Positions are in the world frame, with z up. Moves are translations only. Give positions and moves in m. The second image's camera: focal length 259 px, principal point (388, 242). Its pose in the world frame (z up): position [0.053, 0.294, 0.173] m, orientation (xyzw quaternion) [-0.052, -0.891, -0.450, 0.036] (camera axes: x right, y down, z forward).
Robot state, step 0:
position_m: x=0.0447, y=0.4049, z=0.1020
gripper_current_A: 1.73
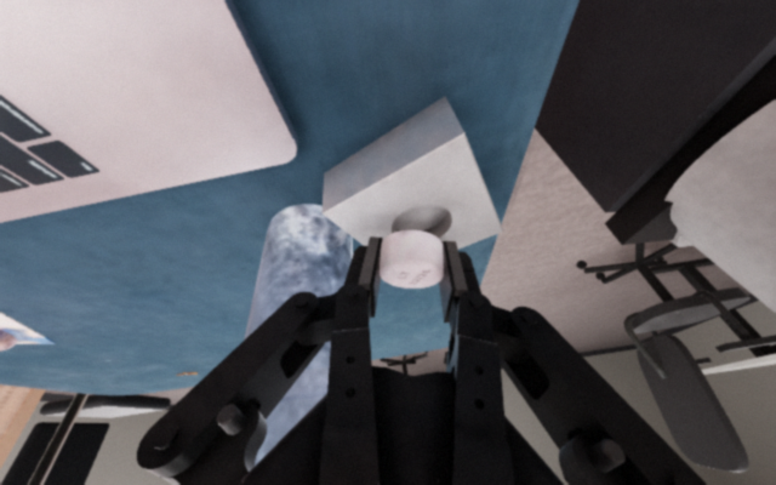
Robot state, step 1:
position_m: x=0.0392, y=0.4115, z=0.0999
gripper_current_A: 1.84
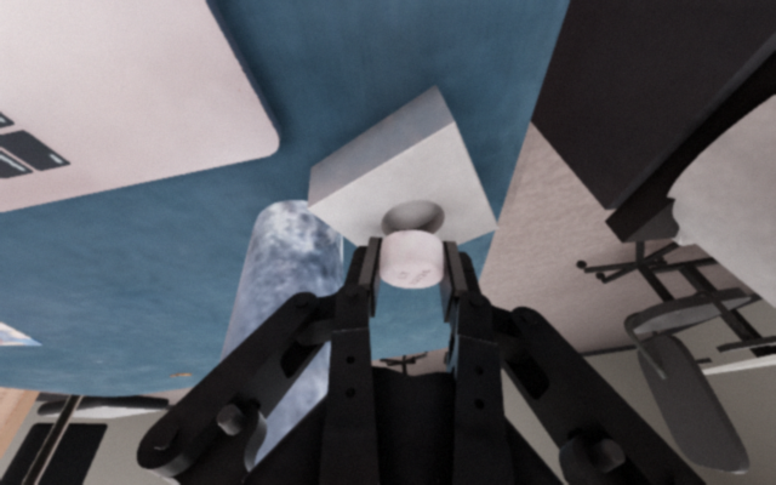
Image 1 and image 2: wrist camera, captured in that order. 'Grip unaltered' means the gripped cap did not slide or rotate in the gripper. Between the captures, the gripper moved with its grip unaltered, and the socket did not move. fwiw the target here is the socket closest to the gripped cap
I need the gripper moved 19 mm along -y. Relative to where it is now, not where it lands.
x=0.0000, y=-0.0190, z=0.0000
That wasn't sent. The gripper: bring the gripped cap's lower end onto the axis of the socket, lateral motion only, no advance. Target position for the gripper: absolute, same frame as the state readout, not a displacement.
x=0.0364, y=0.4085, z=0.0999
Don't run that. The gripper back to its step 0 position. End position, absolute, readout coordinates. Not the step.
x=0.0447, y=0.4049, z=0.1020
